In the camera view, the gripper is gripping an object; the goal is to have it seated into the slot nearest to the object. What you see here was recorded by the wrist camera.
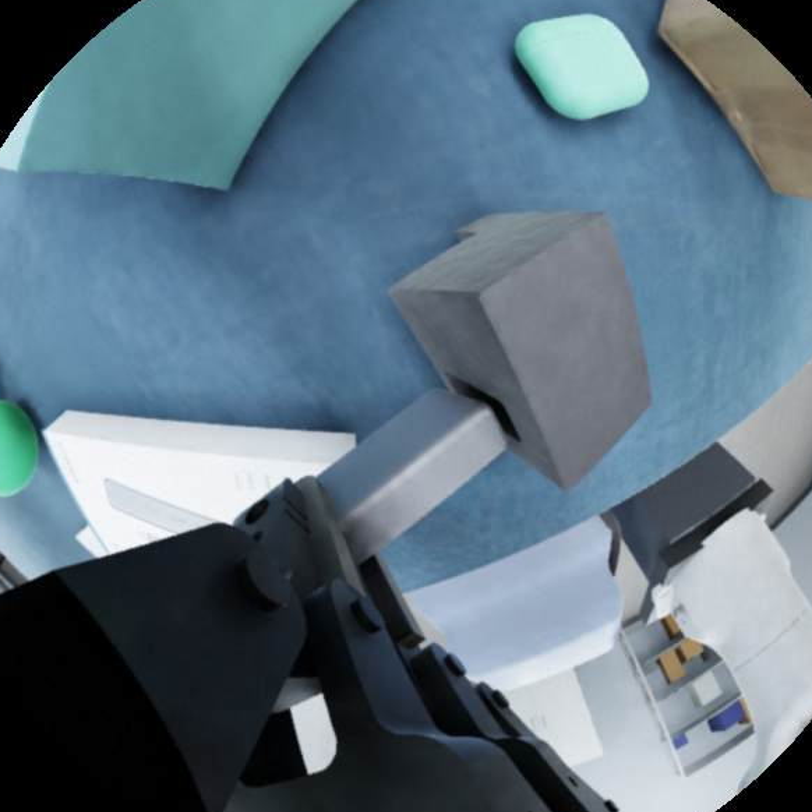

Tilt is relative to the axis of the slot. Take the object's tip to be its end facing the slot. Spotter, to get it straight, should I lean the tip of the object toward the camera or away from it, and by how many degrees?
Toward the camera, 5°

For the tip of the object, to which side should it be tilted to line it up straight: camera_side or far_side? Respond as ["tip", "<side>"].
["tip", "camera_side"]
